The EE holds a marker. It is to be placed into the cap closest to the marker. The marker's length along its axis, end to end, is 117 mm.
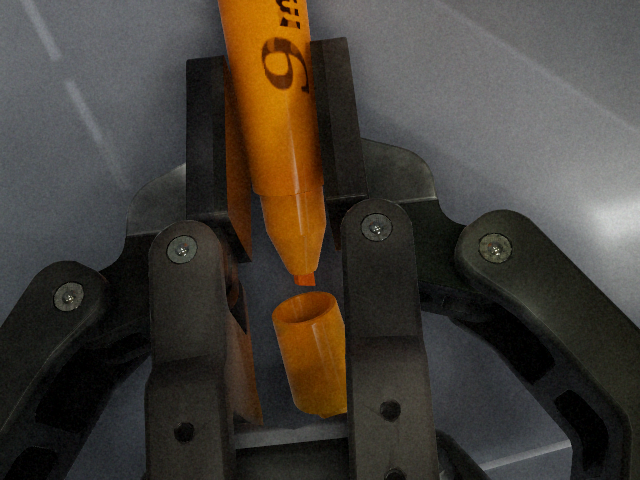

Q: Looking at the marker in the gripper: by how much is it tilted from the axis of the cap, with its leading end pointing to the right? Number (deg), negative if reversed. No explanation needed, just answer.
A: -7
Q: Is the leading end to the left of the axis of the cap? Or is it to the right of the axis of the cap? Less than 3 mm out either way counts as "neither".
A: neither
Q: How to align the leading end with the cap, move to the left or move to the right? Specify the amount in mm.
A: left, 2.3 mm
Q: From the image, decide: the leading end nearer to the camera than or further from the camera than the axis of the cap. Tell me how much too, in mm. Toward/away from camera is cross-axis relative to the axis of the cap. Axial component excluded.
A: further, 1.5 mm
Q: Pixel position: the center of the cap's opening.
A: (303, 307)
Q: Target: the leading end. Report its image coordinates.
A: (307, 287)
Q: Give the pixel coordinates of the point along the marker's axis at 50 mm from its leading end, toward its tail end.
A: (275, 74)
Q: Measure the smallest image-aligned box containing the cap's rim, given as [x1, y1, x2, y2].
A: [276, 293, 331, 323]
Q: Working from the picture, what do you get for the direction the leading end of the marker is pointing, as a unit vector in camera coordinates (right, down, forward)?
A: [0.13, 0.92, 0.37]
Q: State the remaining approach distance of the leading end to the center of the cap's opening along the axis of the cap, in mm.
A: 4.1 mm
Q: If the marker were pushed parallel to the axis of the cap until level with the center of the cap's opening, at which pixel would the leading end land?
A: (311, 302)
